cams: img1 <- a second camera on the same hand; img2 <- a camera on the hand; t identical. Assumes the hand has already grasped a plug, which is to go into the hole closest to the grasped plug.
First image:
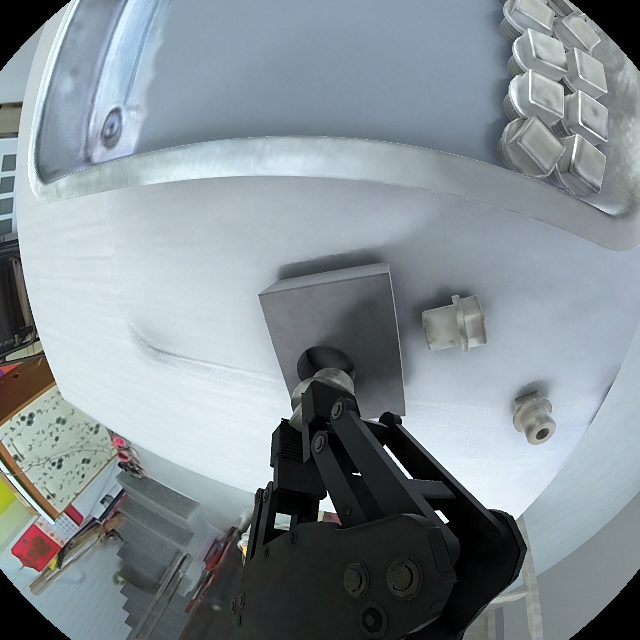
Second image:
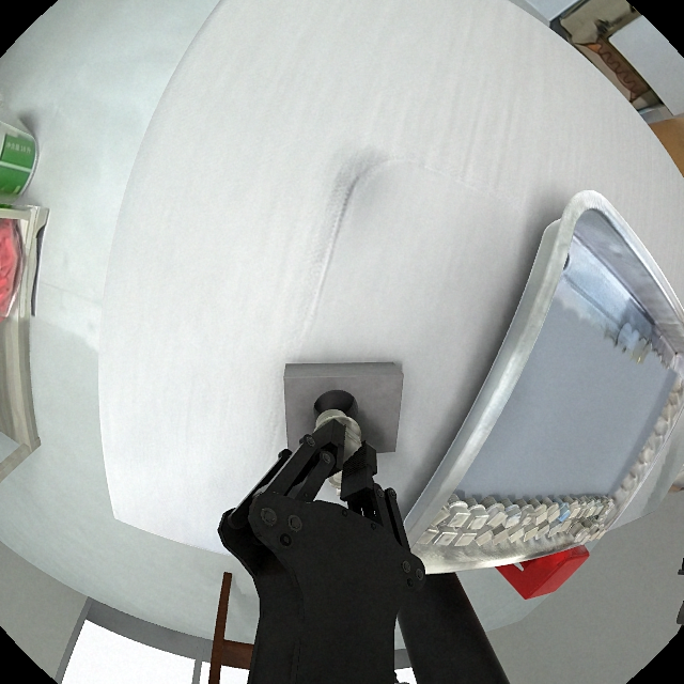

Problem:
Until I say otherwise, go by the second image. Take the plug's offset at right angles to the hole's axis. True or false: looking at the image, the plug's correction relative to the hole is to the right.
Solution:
True
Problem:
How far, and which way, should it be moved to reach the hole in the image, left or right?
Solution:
4.0 mm right
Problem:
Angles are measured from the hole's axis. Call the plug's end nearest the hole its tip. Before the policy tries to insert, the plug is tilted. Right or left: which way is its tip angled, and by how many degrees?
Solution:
Left, 5 degrees
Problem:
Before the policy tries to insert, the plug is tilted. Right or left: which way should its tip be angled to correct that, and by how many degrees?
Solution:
Right, 5 degrees
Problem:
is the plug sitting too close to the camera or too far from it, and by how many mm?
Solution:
too far from the camera, 3.8 mm
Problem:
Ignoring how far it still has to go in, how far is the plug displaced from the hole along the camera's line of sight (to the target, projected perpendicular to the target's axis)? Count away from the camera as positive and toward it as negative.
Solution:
+3.8 mm
